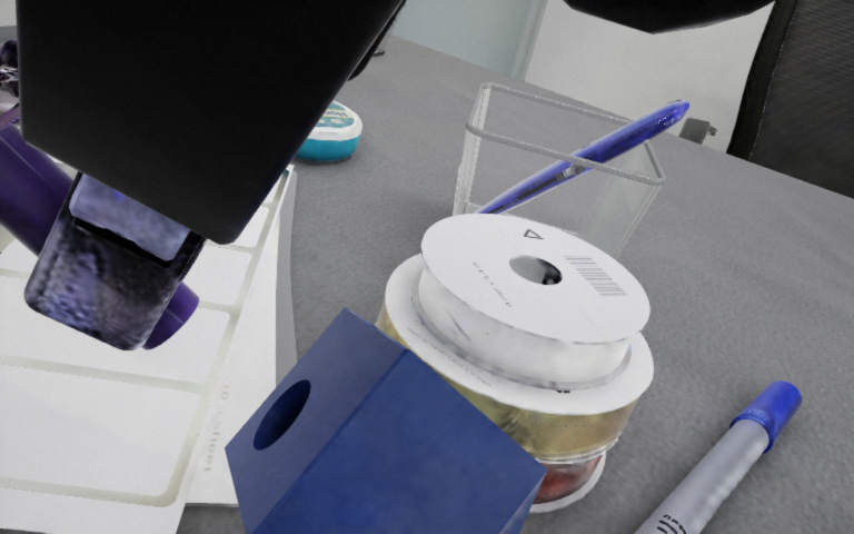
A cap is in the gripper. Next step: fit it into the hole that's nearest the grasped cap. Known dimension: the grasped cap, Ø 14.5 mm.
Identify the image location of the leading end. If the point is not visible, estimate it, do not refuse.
[172, 323]
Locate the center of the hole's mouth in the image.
[282, 413]
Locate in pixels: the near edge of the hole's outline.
[293, 422]
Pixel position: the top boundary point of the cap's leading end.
[198, 296]
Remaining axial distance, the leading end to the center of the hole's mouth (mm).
27.7 mm
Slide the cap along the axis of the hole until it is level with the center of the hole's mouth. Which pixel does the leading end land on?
[277, 402]
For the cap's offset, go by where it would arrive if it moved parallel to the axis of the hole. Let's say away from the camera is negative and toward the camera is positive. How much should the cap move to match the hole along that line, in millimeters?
+7.0 mm
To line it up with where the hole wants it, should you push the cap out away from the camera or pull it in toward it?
Pull in
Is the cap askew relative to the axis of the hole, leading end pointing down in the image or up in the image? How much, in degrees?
4.4 degrees down
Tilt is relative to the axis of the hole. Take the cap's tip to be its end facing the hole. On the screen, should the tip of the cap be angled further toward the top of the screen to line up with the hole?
Yes
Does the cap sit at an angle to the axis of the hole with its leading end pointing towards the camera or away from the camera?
away
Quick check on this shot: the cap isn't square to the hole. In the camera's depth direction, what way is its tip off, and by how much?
Away from the camera, 7.3°
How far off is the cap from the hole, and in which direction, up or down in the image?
1.2 mm up
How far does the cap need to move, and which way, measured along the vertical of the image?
1.2 mm toward the bottom
